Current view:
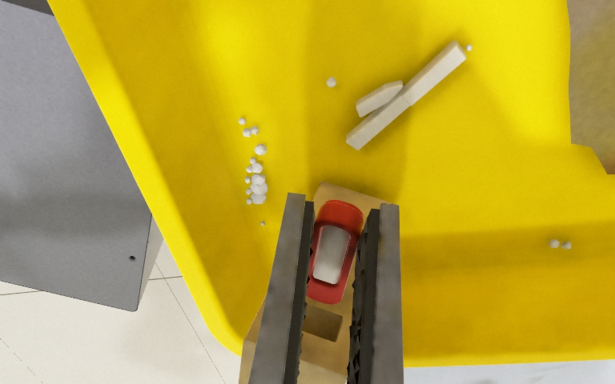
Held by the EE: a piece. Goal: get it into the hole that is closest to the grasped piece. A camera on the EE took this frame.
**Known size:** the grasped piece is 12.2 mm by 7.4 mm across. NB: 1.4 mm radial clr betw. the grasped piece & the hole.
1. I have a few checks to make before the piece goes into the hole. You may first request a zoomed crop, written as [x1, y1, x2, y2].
[210, 154, 440, 384]
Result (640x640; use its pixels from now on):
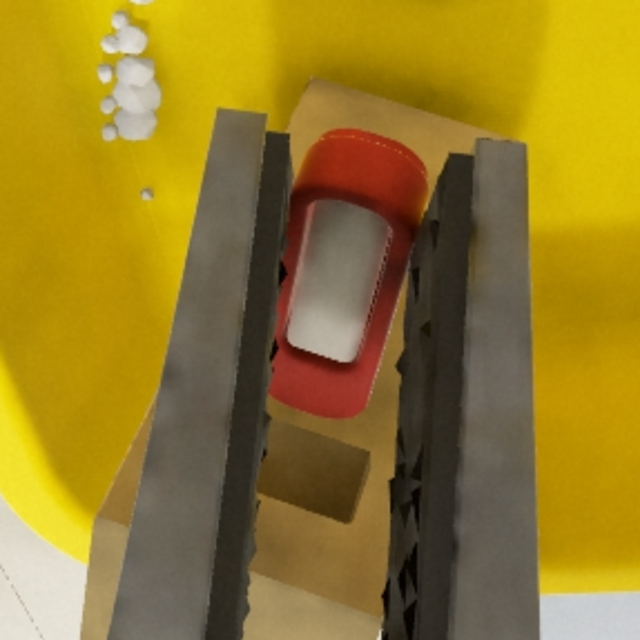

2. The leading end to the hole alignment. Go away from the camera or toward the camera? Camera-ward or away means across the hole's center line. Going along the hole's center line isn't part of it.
Toward

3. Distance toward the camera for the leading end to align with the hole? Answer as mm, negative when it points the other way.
+2

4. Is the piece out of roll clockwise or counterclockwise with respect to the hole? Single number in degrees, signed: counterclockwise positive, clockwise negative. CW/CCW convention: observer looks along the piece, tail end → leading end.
+2

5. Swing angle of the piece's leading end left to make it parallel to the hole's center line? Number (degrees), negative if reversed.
0

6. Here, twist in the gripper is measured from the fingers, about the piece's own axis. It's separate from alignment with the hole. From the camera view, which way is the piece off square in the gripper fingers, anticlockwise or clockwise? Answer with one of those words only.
clockwise

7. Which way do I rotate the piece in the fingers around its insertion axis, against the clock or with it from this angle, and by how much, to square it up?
Against the clock, 12°

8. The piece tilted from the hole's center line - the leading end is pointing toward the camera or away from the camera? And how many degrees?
9° away

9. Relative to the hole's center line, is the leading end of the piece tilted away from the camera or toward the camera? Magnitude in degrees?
9° away

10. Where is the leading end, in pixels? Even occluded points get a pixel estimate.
x=313, y=385

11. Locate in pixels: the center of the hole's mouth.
x=298, y=466

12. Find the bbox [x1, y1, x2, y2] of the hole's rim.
[219, 409, 375, 526]

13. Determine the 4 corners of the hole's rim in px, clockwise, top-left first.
x=249, y=409, x=375, y=453, x=351, y=526, x=219, y=479

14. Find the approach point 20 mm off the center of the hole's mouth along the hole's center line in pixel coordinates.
x=328, y=348

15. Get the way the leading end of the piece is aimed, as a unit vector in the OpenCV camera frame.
[-0.10, 0.64, 0.76]

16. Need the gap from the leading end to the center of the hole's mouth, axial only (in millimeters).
12

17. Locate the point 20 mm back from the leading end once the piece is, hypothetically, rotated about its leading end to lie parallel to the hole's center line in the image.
x=345, y=256

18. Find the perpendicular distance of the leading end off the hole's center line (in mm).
2
